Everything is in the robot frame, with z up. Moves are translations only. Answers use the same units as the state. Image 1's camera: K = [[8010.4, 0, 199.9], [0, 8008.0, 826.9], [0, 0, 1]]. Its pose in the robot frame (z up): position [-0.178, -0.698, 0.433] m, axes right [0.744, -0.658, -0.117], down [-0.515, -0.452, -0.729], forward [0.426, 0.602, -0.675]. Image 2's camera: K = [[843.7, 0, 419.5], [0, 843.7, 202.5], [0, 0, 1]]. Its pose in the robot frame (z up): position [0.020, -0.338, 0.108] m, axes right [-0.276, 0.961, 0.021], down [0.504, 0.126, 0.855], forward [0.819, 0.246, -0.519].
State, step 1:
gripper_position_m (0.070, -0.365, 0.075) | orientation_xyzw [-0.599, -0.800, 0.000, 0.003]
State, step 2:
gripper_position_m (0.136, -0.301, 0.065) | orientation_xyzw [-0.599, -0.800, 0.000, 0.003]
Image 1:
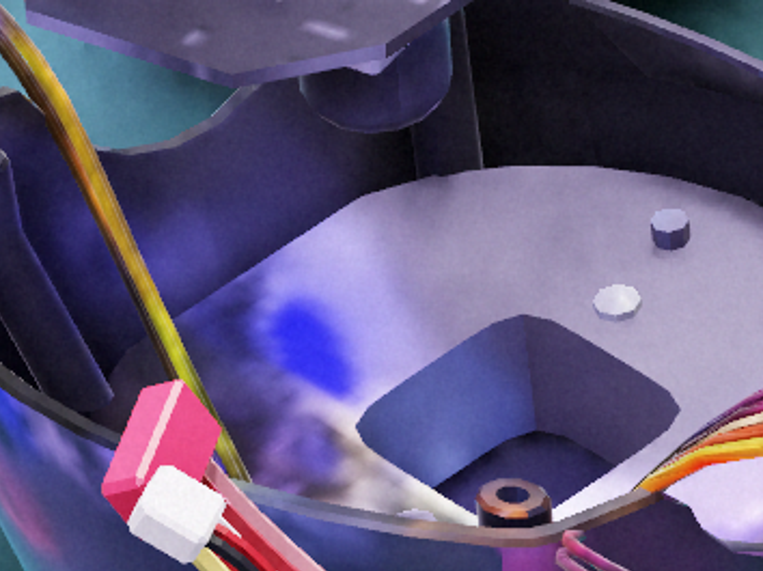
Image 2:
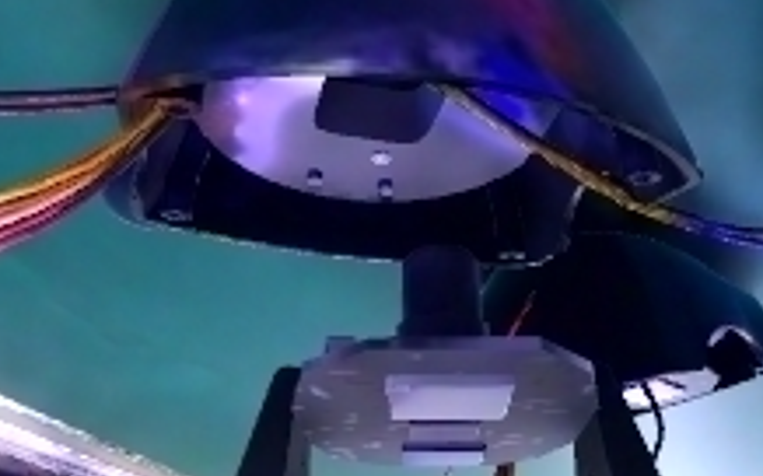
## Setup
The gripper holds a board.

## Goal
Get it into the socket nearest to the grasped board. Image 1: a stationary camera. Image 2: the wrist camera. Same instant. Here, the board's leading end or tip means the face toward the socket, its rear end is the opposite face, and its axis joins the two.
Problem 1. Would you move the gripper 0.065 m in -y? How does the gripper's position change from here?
(0.000, -0.065, 0.000)
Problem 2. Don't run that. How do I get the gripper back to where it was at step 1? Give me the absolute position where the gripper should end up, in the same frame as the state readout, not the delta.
(0.070, -0.365, 0.075)
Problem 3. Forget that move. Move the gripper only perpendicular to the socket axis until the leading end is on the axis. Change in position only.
(0.003, -0.009, 0.000)
